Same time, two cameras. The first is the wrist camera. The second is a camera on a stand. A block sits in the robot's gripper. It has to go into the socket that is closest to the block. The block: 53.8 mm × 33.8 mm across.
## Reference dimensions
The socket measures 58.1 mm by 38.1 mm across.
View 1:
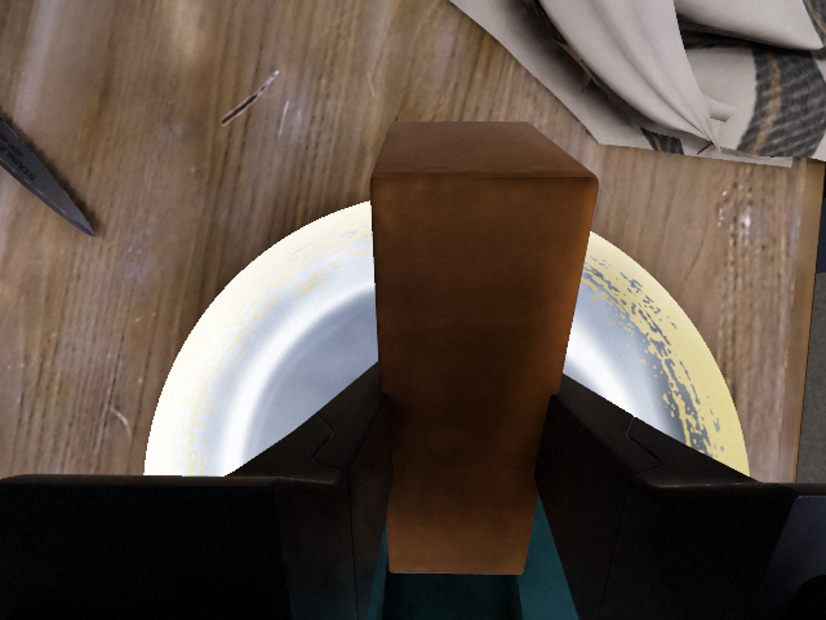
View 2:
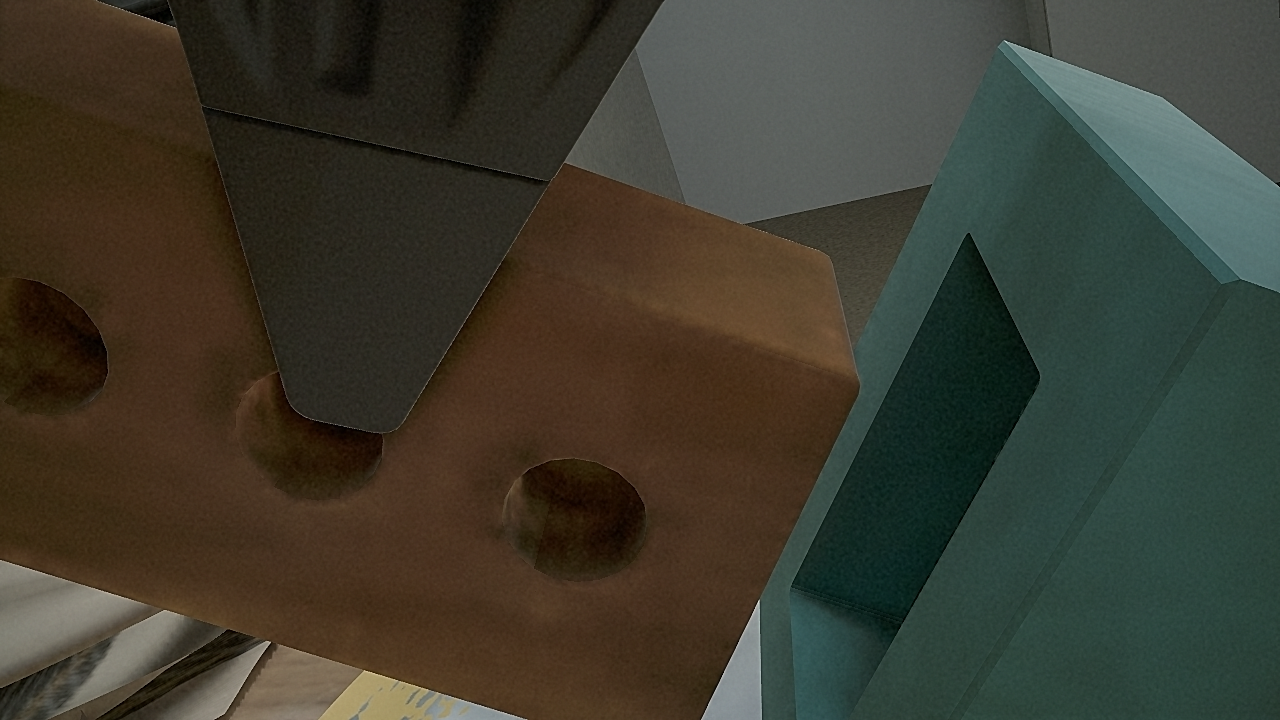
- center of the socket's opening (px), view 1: (447, 532)
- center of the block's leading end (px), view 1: (450, 487)
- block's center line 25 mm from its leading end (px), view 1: (453, 426)
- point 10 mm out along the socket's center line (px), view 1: (449, 511)
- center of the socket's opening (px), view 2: (887, 507)
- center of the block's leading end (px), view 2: (760, 505)
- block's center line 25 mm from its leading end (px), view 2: (559, 440)
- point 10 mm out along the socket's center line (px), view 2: (806, 481)
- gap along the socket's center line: 13.7 mm
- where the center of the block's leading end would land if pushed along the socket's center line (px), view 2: (868, 540)
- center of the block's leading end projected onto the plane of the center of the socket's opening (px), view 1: (448, 517)

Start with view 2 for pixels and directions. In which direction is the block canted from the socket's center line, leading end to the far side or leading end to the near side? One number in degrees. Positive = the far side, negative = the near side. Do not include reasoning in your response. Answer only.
0.5

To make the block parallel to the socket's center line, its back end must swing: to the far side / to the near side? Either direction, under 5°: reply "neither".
neither

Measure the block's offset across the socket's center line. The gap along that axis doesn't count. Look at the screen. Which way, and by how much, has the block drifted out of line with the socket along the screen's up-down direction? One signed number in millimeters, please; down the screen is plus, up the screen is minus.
+4.3 mm

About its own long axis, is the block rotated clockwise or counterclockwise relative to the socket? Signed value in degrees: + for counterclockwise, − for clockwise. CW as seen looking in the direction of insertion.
1.3

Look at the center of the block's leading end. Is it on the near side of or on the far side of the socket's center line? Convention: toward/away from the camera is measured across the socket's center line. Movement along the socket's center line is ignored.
far side

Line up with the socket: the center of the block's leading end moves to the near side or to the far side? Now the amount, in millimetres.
3.1 mm to the near side
